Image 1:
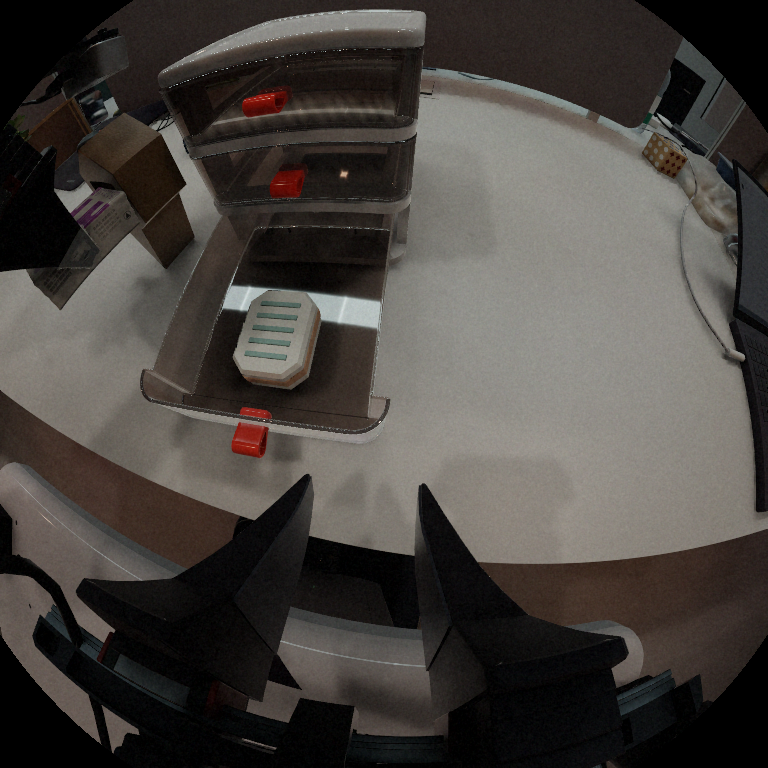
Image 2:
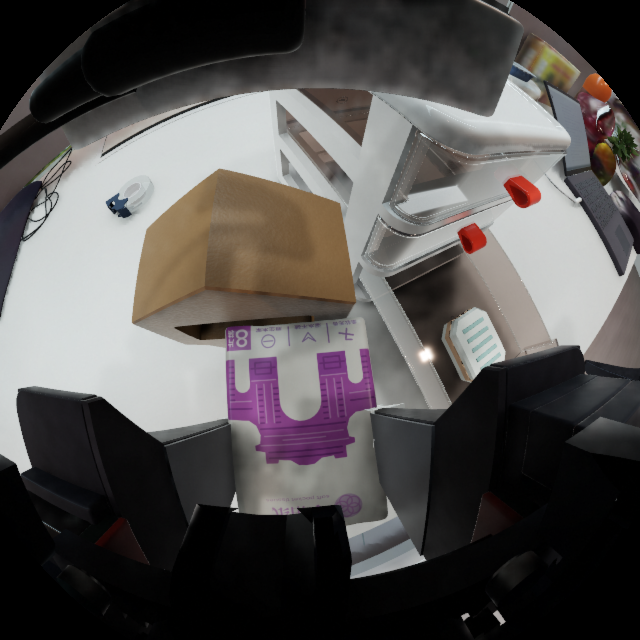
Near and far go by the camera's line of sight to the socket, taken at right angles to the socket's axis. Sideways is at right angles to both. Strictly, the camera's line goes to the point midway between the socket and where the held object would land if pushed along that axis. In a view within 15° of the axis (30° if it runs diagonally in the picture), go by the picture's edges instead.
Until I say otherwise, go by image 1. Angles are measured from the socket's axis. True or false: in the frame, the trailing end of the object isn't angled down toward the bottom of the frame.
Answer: True
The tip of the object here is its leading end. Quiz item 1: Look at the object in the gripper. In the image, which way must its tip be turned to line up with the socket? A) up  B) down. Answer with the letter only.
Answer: A
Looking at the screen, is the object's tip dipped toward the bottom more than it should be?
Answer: Yes
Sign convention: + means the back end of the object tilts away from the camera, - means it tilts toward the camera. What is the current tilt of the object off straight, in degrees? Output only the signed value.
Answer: -2
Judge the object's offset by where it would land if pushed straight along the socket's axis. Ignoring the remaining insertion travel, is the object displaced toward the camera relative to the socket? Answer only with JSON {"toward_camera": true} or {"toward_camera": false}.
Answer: {"toward_camera": true}
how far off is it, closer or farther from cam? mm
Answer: closer, 17.0 mm
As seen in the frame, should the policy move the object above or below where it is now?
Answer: Above
